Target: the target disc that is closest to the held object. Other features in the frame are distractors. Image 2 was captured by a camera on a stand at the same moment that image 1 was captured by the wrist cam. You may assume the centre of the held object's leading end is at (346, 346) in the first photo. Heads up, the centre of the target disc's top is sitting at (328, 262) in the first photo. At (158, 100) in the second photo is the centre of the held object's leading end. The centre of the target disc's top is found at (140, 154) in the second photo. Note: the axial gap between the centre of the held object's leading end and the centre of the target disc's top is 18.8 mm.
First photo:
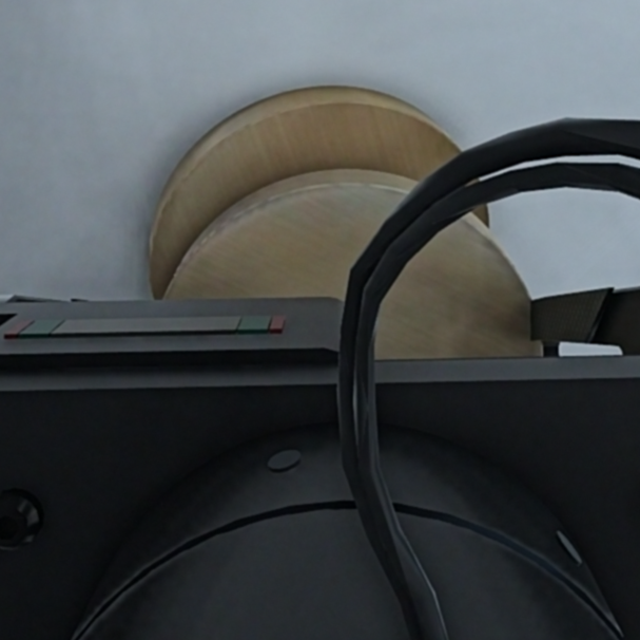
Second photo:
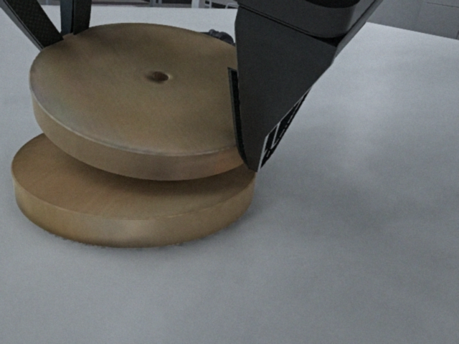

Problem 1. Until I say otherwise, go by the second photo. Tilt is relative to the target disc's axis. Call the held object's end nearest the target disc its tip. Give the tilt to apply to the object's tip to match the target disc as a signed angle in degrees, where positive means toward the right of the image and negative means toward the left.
+2°

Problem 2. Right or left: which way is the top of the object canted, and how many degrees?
Right, 2 degrees

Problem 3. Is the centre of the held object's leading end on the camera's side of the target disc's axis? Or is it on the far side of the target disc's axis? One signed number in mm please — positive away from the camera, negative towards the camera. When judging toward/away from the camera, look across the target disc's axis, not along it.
9.8

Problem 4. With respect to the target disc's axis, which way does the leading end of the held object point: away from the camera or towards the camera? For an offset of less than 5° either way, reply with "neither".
away

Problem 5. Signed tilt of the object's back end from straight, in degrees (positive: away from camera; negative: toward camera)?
-16°
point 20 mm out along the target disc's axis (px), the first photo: (345, 310)
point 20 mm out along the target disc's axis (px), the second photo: (141, 105)
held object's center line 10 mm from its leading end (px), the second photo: (160, 78)
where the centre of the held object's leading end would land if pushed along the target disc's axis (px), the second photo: (157, 145)
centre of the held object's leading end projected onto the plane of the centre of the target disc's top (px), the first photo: (331, 298)
